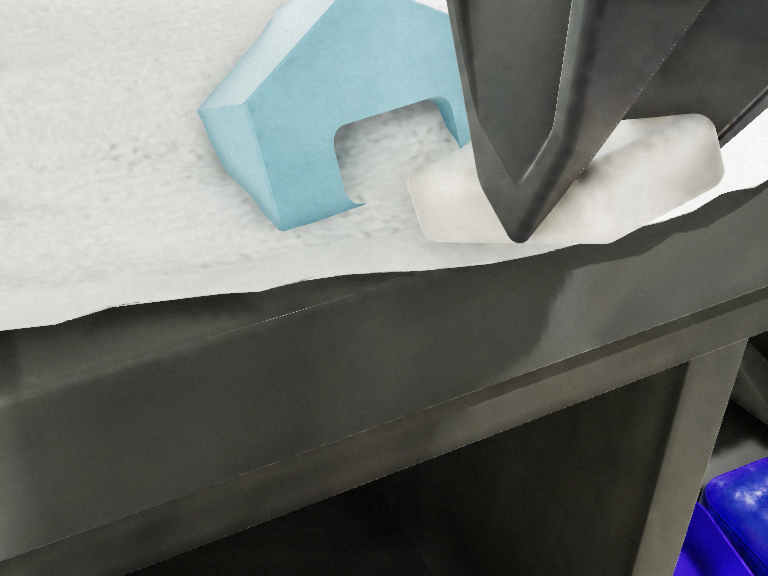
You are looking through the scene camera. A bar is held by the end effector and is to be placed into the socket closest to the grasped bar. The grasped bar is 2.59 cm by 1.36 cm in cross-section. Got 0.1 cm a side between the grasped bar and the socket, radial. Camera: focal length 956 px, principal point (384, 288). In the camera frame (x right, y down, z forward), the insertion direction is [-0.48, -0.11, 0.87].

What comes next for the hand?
Tilt the bar's rear end 2° toward the bottom of the picture, pivoting on its leading end. Roll it 3° clockwise, as seen from its rear end. Move the bar 6 mm toward the top of the picture and 1 mm toward the viewer. Then slide it straight in.
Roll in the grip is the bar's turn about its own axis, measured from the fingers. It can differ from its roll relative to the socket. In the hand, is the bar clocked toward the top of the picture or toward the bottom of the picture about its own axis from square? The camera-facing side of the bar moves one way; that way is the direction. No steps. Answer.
down
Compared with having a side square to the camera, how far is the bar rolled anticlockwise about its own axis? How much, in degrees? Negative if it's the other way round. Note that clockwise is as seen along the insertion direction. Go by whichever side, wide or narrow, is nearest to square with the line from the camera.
18
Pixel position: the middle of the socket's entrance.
(399, 149)
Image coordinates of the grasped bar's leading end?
(465, 183)
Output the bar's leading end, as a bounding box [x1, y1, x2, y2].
[399, 127, 525, 241]
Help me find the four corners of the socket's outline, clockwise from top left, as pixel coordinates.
(328, 129), (448, 92), (465, 167), (349, 208)
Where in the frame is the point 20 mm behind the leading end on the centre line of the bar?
(535, 180)
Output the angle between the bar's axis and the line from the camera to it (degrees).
34°
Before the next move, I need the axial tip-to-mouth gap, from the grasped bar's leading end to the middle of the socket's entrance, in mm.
22 mm
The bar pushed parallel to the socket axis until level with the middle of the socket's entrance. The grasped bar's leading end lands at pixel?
(404, 181)
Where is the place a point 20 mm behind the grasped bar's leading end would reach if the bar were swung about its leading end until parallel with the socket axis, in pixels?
(534, 185)
